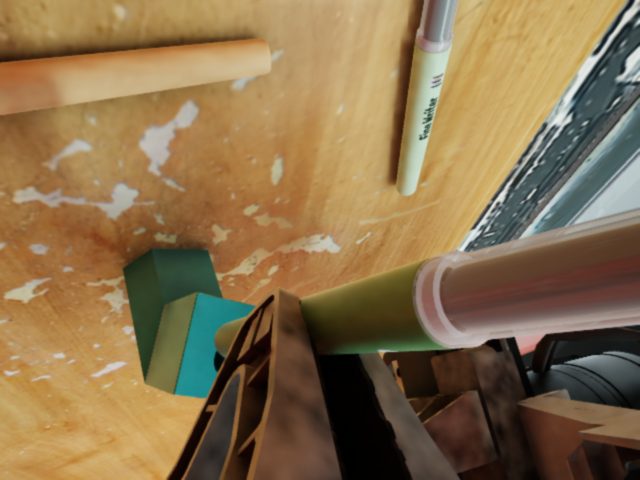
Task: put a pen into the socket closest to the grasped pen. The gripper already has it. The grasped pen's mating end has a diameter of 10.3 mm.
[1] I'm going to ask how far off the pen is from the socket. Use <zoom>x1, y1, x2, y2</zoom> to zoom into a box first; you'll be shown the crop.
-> <zoom>140, 280, 290, 430</zoom>
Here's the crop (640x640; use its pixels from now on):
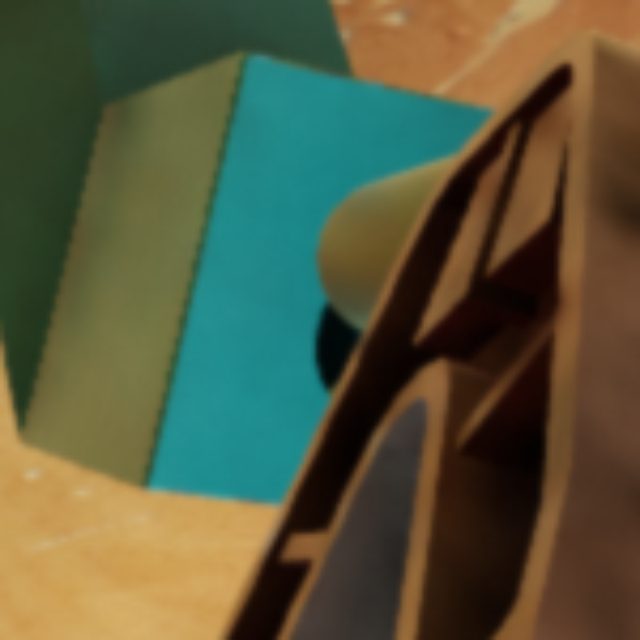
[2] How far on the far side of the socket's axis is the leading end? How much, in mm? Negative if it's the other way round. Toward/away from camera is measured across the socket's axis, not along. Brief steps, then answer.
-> Leading end at (384, 258), socket at (396, 342)
Gap along the axis ≈ 14.8 mm
Pushed straight in, it lands at (313, 261)
Its miss has a component of 87.9 px closer to the camera
Scale that way ≈ 13.97 px/mm
Offset = 87.9 / 13.97 = 6.3 mm
=> -6.3
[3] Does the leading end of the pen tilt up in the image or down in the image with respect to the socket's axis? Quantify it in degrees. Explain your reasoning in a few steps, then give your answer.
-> Leading end at (384, 258)
10 mm back along its center line: (443, 247)
If it were straight, that would be at (440, 255)
The difference has a component of 8.1 px up in the image
At about 17.57 px/mm, that's 8.1 / 17.57 = 0.5 mm
Its tail end leans asin(0.5 / 10) = 3° that way, so its leading end points down in the image
=> 3 degrees down
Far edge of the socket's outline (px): (474, 342)
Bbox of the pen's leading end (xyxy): [311, 182, 454, 335]
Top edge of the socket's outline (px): (401, 257)
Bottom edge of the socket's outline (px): (392, 429)
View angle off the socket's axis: 19 degrees
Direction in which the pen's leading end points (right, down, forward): [-0.51, 0.24, 0.83]
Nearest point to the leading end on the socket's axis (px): (474, 347)
